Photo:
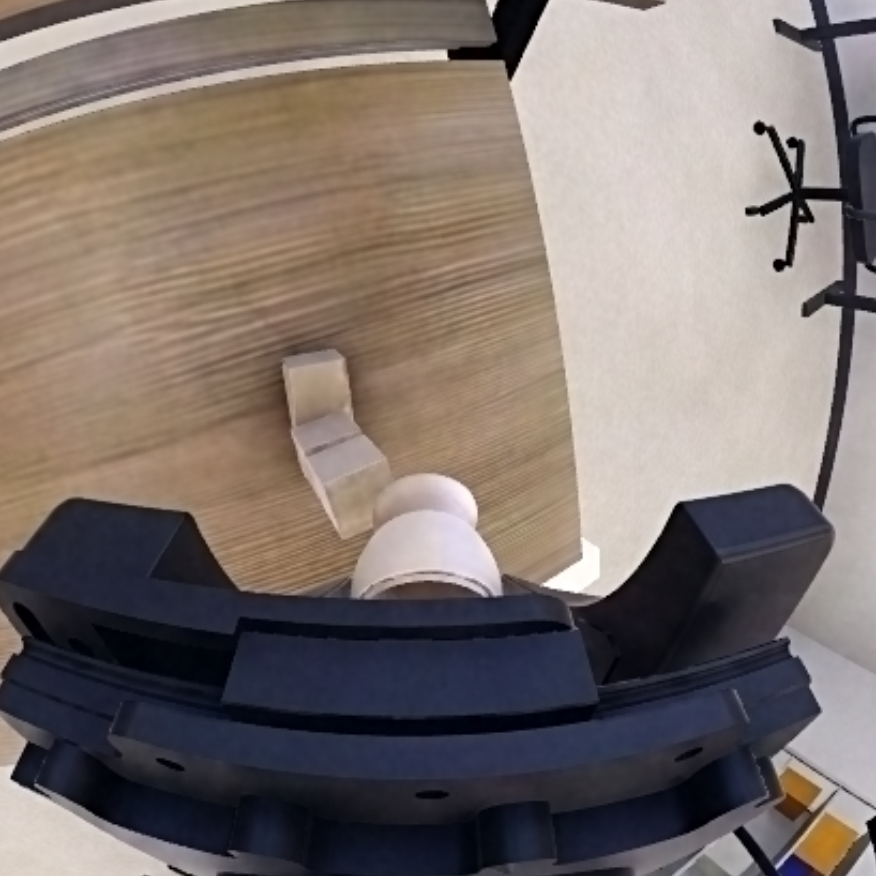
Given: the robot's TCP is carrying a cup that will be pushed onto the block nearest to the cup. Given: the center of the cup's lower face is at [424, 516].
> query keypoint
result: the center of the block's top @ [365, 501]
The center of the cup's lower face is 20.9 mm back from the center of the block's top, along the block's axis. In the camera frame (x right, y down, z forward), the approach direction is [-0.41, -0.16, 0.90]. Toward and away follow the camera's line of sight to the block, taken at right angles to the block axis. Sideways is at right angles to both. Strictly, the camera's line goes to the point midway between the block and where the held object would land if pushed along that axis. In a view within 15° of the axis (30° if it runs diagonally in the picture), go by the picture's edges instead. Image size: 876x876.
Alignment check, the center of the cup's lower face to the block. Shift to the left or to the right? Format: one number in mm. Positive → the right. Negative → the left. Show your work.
Leading end at [424, 516], block at [365, 501]
Gap along the axis ≈ 20.9 mm
Pushed straight on, it lands at [403, 493]
Its miss has a component of 34.2 px to the right
Scale that way ≈ 2.37 px/mm
Offset = 34.2 / 2.37 = 14.4 mm
Answer: -14.4

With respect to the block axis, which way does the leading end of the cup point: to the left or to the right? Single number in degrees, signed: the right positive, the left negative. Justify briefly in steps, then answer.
Leading end at [424, 516]
30 mm back along its center line: [426, 566]
If it were straight, that would be at [463, 556]
The difference has a component of 35.1 px to the left
At about 2.9 px/mm, that's 35.1 / 2.9 = 12.1 mm
Its rear end leans asin(12.1 / 30) = 24° that way, so its leading end points to the right
Answer: 24

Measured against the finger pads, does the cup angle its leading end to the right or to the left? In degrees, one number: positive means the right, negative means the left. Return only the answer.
0
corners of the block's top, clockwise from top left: [321, 485], [387, 458], [404, 514], [343, 541]
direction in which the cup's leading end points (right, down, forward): [0.02, -0.26, 0.97]
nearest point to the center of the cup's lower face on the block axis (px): [384, 526]
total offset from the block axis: 17.2 mm
